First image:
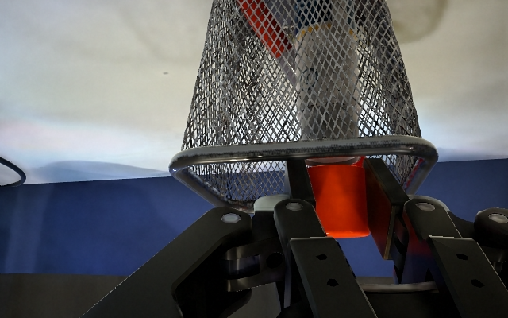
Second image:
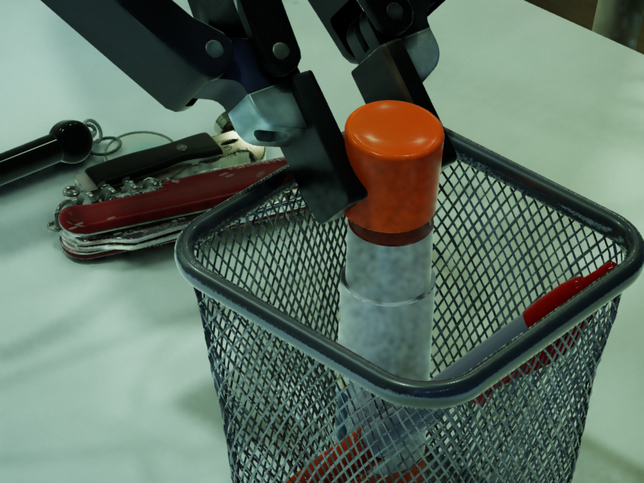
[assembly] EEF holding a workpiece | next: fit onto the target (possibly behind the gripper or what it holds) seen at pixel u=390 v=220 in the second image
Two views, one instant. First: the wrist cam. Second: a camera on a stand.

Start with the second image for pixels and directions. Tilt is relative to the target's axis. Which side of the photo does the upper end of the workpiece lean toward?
The right.
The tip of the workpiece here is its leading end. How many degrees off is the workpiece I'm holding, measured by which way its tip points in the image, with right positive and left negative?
-3°
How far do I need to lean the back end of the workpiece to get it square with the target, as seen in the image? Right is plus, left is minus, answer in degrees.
-3°
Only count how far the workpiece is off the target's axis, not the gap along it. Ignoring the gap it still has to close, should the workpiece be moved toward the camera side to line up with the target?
Yes
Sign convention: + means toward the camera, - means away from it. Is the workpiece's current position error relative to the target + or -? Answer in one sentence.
The error is -.
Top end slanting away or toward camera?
toward
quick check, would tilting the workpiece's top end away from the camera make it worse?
no
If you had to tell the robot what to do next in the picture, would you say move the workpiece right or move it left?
I'd say move it right.
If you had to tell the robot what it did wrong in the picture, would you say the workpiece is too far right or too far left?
I'd say it's too far left.
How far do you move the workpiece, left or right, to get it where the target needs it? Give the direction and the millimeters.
1.3 mm right
